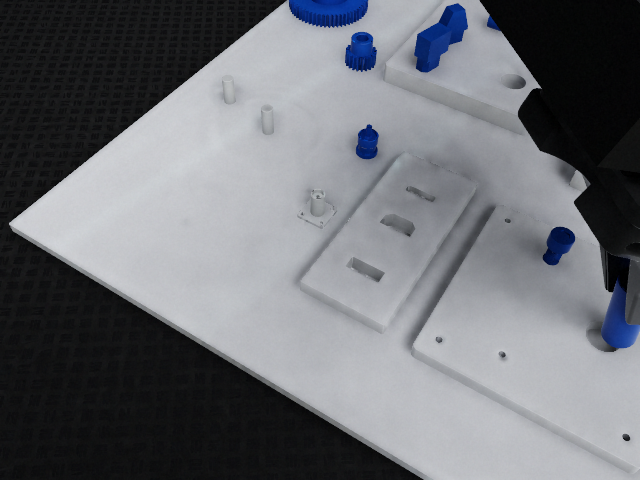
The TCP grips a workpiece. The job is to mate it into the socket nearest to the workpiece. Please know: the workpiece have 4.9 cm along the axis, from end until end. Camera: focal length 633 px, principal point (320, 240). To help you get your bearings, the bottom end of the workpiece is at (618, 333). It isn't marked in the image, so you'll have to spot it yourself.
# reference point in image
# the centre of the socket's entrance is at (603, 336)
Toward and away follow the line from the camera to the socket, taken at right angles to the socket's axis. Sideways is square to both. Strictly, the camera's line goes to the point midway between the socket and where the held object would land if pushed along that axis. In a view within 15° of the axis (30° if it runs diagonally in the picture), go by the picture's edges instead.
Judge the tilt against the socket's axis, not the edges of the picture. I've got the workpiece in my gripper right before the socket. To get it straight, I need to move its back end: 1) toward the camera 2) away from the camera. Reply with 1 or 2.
2
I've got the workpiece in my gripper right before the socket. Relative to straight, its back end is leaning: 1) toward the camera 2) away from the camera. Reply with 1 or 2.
1
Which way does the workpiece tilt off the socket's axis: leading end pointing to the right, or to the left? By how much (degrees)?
Right, 7 degrees
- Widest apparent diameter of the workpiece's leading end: 37 px
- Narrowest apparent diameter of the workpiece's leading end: 29 px
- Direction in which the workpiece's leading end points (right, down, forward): [0.20, 0.58, 0.79]
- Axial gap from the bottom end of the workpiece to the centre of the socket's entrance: 0.005 m
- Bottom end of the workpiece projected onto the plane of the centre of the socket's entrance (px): (614, 338)
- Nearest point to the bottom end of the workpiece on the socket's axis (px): (607, 331)
